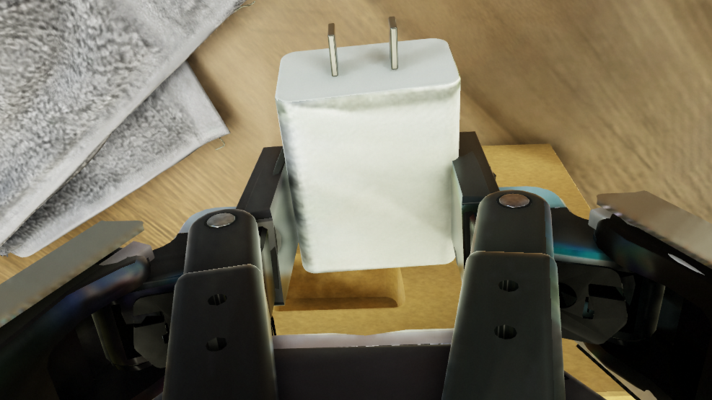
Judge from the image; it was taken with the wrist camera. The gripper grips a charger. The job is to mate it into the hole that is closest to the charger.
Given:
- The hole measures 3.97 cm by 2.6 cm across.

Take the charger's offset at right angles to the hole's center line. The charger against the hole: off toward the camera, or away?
toward the camera
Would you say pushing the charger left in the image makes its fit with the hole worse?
No
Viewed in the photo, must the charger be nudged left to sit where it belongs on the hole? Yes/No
Yes
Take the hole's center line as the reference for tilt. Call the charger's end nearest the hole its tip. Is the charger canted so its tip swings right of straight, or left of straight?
Right
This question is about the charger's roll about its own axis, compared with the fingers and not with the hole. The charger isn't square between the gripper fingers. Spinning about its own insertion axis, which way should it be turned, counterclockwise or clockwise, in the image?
clockwise
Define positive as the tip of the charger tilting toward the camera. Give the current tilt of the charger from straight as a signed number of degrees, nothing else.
-5
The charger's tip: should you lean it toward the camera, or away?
toward
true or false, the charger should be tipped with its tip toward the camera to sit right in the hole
true
